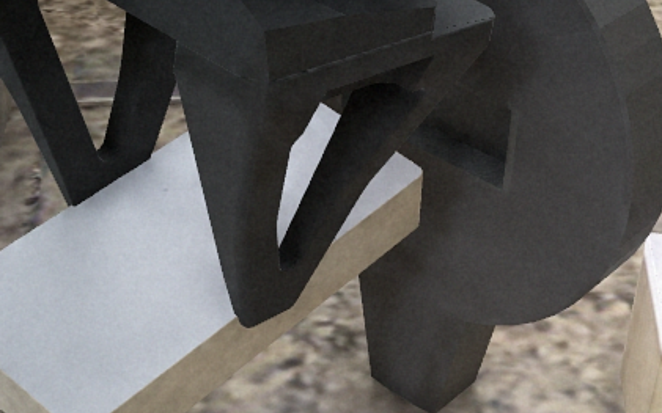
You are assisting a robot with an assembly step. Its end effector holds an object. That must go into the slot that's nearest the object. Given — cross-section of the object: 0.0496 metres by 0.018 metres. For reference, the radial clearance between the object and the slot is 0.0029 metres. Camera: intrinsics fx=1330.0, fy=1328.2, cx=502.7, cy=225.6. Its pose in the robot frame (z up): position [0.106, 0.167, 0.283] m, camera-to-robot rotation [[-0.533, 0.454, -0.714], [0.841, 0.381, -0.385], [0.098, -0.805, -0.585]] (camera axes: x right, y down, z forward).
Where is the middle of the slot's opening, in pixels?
x=421, y=109
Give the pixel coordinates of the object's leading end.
x=349, y=147
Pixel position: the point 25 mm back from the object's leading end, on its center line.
x=276, y=199
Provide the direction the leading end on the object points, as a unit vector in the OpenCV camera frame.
[0.62, -0.53, 0.58]
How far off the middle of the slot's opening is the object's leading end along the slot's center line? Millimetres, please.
26.1 mm
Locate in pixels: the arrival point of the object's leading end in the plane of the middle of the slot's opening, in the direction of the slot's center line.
x=417, y=109
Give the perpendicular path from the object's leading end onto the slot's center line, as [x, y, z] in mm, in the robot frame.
[0.1, 1.5, 0.7]
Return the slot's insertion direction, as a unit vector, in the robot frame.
[-1.00, 0.08, 0.00]
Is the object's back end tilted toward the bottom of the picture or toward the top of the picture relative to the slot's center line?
down
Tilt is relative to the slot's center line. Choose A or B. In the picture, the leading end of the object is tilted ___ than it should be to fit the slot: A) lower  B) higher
B
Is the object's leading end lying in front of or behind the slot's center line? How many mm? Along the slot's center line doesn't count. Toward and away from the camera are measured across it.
1.6 mm behind
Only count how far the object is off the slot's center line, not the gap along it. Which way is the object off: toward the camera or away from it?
Away from the camera, 1.6 mm.
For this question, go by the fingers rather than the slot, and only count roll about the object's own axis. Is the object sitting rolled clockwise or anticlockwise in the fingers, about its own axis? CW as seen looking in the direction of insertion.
clockwise
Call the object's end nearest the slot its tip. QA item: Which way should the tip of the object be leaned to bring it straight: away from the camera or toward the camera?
The tip should be leaned 7° away from the camera.
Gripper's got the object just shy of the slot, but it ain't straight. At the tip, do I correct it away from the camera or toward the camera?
Away
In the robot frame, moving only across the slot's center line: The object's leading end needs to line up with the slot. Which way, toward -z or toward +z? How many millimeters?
0.7 mm +z
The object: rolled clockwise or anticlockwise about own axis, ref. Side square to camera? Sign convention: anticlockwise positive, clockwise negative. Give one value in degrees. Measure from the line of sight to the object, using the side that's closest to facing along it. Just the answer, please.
35
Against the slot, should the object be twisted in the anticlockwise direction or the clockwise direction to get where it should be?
anticlockwise
